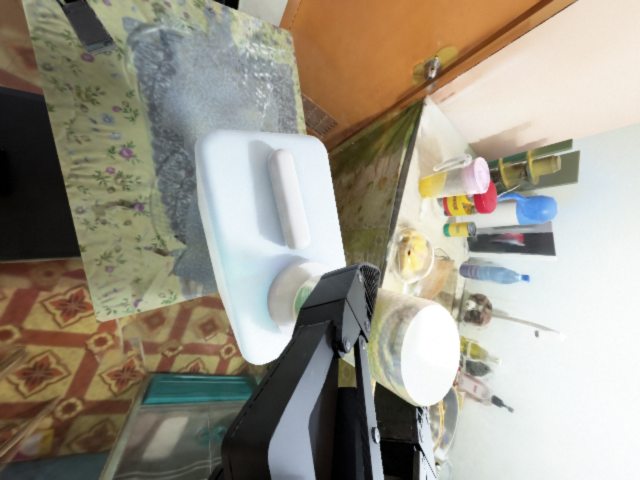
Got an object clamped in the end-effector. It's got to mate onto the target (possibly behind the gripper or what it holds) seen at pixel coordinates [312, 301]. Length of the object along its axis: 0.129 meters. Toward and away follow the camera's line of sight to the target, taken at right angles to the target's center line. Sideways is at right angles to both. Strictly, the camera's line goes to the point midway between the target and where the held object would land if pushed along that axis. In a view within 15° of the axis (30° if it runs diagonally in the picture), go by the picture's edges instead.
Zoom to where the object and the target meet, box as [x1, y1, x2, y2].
[220, 200, 500, 480]
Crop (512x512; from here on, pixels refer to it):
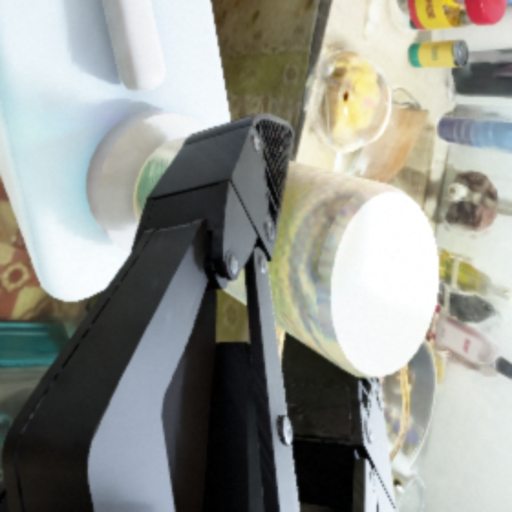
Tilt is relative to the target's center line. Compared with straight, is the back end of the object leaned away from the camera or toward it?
Toward the camera
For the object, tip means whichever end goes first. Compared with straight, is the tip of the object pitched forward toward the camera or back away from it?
The tip is pitched back away from the camera.
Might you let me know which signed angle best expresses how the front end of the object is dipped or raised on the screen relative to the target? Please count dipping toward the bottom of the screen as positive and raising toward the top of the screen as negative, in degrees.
+2.4°
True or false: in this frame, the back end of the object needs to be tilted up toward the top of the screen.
False
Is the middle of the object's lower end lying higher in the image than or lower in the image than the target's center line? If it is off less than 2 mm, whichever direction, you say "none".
none
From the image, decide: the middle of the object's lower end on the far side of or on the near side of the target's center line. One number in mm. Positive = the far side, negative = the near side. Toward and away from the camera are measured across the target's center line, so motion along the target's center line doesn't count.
-2
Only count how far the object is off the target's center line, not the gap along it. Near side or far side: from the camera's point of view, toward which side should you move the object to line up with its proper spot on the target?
Far side
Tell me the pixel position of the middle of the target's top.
(168, 185)
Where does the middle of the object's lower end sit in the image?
(186, 193)
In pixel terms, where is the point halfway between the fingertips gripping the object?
(299, 200)
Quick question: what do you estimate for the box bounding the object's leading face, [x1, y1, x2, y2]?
[133, 137, 231, 251]
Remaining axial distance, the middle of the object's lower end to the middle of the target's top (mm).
26 mm
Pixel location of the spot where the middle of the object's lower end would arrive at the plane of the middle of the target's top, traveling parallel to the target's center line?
(166, 182)
